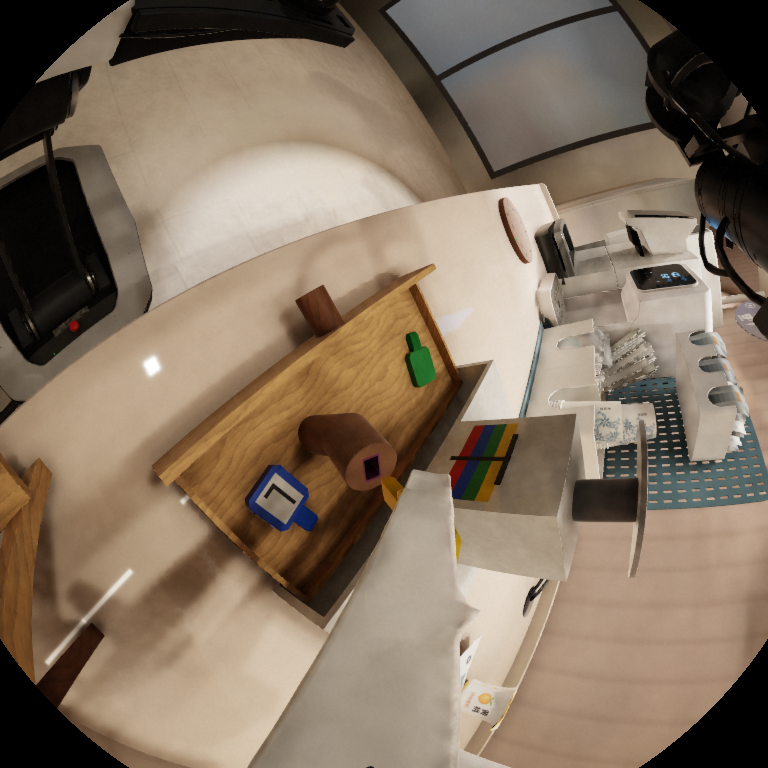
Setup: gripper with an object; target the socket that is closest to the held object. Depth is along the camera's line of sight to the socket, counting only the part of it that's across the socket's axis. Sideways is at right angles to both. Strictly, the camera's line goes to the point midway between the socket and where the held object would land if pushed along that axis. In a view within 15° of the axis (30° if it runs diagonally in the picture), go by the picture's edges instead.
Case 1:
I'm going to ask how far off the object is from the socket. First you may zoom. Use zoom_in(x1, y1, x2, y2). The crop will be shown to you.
zoom_in(320, 410, 430, 520)
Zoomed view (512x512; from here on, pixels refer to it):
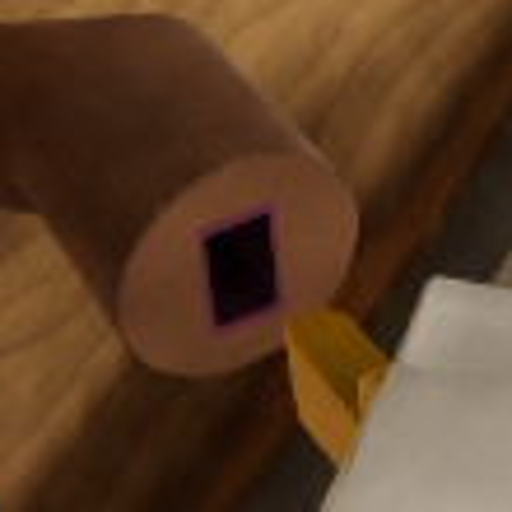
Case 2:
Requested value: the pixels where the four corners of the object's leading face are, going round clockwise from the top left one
(275, 317), (321, 296), (331, 372), (287, 393)
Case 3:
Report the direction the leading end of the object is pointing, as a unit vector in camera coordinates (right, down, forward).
[-0.50, -0.39, 0.78]
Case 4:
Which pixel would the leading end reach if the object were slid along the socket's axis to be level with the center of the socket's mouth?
(210, 230)
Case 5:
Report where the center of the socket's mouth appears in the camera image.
(242, 271)
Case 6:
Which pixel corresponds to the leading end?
(304, 346)
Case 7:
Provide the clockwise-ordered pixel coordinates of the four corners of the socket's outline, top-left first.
(204, 238), (269, 211), (277, 302), (216, 329)
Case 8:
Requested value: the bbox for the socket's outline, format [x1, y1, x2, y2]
[204, 211, 277, 329]
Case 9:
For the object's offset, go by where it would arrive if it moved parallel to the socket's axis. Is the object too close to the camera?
Yes.
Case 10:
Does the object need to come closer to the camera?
No.
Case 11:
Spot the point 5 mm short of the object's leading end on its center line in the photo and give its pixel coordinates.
(337, 386)
